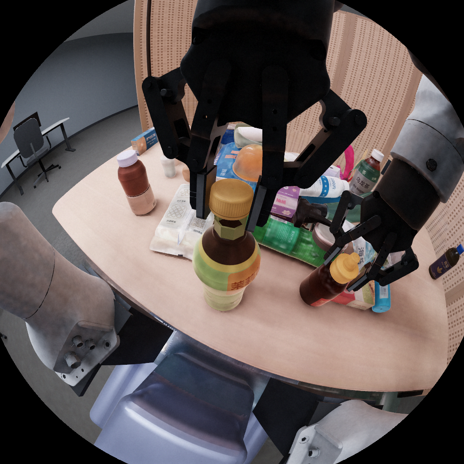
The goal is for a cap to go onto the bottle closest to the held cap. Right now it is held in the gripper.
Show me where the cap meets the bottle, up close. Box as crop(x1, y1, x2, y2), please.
crop(180, 160, 280, 260)
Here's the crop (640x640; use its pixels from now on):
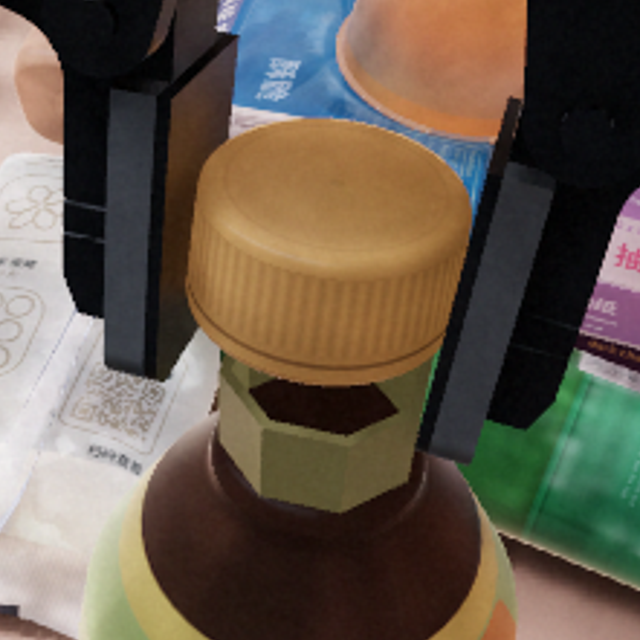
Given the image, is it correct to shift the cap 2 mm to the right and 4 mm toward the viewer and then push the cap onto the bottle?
Not yet. Swing the cap's top 3.9° toward the viewer, pivoting on its lower end. Then make that move, and push it straight on.
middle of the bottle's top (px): (327, 361)
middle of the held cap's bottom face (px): (320, 297)
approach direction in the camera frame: [-0.07, 0.62, 0.78]
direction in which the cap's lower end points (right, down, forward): [-0.11, 0.67, 0.74]
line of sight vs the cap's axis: 50.8°
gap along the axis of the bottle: 7 mm
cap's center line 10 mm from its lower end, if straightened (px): (326, 233)
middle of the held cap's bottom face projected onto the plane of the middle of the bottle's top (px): (317, 339)
